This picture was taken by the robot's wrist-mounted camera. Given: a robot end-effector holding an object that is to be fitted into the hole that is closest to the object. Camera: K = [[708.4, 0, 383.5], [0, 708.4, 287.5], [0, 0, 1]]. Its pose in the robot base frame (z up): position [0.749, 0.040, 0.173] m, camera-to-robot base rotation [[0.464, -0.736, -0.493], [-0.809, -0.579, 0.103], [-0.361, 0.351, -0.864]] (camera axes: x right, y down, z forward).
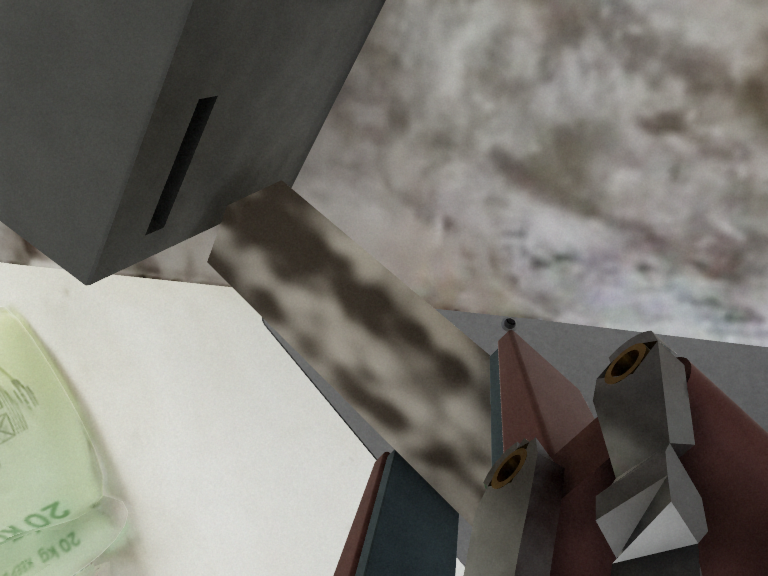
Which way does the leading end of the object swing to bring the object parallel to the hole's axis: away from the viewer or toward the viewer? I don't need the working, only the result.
Away
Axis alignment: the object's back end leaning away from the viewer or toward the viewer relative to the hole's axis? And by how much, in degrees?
Away, 7 degrees
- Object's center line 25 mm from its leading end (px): x=312, y=283
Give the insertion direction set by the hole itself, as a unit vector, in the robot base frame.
[0.00, 1.00, 0.00]
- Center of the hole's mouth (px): x=180, y=168
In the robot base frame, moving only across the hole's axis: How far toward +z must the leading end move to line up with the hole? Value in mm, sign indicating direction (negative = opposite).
17
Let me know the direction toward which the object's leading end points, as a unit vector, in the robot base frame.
[0.17, 0.98, 0.05]
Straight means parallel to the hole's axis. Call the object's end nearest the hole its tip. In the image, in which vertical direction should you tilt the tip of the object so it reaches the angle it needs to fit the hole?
Down
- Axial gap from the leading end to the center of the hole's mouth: 4 mm
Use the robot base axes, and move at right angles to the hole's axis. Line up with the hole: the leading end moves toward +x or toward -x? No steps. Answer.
+x
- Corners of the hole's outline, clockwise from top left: x=199, y=99, x=217, y=95, x=163, y=227, x=144, y=235
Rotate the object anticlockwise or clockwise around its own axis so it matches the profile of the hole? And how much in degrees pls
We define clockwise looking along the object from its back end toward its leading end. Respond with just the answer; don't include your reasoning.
Anticlockwise, 27 degrees
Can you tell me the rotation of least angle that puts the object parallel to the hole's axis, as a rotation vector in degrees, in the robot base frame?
[-3, 0, 10]
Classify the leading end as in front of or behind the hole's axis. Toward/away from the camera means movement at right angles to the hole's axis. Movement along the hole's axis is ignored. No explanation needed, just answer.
Behind
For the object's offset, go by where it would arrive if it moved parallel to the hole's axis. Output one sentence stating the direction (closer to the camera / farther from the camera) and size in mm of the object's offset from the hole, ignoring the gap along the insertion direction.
The object is 21 mm farther from the camera.
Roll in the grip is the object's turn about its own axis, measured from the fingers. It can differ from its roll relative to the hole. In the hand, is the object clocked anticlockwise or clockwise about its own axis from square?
Clockwise
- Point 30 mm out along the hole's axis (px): x=307, y=259
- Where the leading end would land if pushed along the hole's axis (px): x=212, y=194
